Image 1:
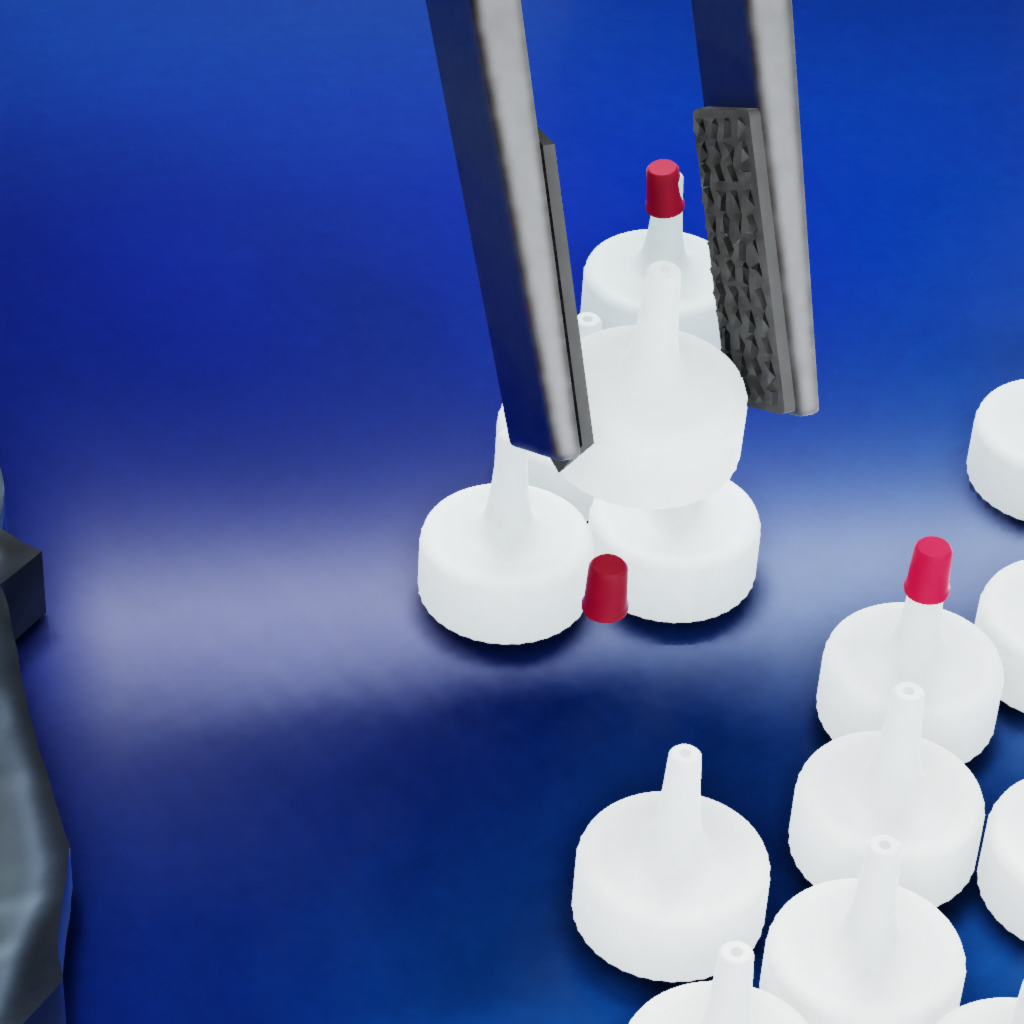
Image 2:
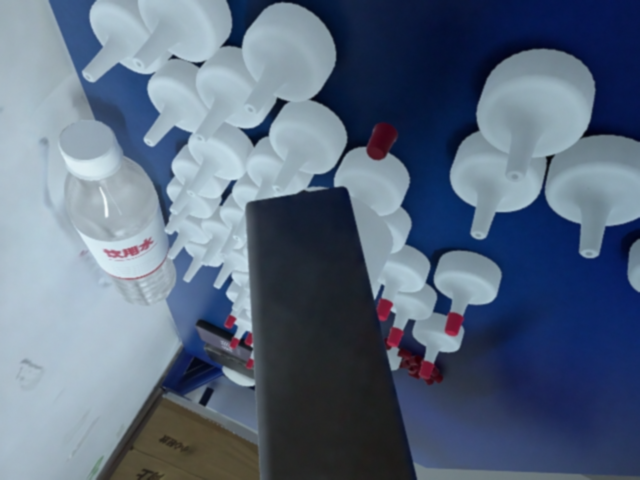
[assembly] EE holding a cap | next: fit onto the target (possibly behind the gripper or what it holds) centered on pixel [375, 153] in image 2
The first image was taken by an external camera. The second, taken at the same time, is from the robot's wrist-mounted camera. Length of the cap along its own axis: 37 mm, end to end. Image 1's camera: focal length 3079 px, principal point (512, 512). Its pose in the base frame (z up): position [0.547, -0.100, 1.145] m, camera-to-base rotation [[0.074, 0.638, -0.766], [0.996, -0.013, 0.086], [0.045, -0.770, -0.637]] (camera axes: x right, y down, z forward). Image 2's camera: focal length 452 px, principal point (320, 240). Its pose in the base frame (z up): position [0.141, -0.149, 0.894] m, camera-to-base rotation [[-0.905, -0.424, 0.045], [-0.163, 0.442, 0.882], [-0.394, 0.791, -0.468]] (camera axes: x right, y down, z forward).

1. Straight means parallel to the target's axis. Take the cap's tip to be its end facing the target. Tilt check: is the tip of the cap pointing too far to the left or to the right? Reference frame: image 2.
right
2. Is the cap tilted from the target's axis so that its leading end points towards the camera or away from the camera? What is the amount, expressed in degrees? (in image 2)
1° towards
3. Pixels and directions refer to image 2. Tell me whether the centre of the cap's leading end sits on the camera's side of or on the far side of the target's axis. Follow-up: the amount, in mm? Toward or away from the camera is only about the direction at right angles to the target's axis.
4 mm to the far side
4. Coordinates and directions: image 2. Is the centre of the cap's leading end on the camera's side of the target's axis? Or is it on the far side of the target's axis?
far side
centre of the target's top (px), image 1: (608, 564)
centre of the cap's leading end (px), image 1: (642, 444)
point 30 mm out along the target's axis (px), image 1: (620, 429)
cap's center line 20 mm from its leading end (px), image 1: (654, 352)
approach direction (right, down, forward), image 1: [-0.04, 0.77, 0.64]
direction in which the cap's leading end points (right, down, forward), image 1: [-0.07, 0.74, 0.67]
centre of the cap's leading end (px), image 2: (341, 224)
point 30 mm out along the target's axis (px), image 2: (340, 227)
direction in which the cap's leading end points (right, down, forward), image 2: [0.44, -0.78, 0.45]
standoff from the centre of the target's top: 27 mm
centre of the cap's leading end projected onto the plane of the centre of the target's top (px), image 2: (372, 161)
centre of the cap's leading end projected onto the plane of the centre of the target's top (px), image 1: (631, 564)
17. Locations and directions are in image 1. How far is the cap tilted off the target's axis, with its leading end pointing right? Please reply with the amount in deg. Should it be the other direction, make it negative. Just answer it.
-1
